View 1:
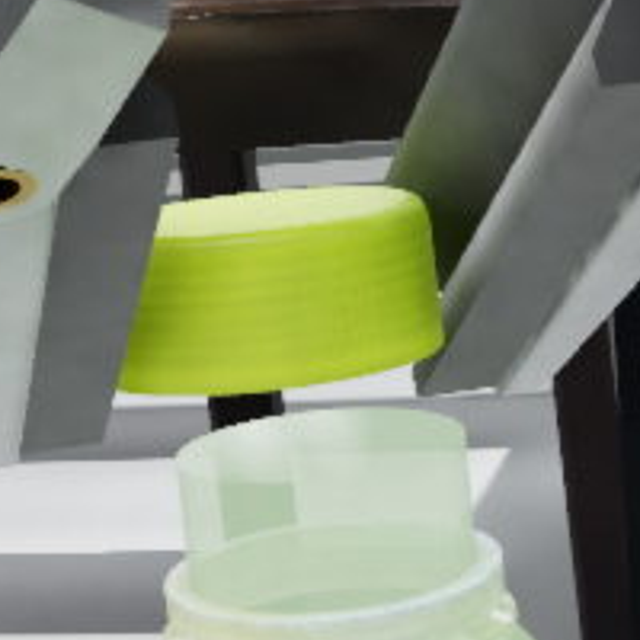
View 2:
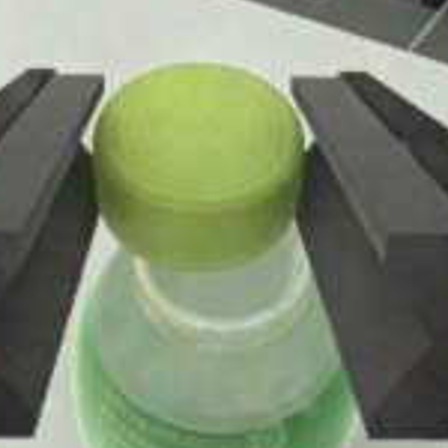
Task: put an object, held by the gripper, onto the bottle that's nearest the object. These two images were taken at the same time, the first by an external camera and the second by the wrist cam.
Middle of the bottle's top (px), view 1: (319, 443)
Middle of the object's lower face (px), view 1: (268, 357)
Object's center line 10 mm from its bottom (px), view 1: (256, 243)
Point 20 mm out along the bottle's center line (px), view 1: (296, 220)
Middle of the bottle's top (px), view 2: (224, 212)
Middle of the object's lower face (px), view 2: (198, 188)
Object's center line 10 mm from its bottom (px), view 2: (198, 142)
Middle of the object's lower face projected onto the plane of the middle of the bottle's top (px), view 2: (197, 222)
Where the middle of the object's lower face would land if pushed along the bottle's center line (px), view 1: (278, 456)
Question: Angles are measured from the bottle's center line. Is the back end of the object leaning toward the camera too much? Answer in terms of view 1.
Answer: No
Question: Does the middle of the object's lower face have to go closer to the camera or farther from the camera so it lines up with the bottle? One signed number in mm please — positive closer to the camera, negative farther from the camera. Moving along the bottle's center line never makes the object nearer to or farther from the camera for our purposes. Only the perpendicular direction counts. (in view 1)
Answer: -2.9
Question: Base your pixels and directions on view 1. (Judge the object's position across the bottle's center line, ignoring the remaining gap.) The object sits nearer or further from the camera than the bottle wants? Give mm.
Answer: Nearer, 2.9 mm.
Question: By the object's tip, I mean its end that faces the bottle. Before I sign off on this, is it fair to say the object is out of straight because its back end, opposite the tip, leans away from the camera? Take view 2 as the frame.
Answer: Yes
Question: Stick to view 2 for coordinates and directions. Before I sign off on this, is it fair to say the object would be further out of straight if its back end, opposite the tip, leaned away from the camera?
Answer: Yes
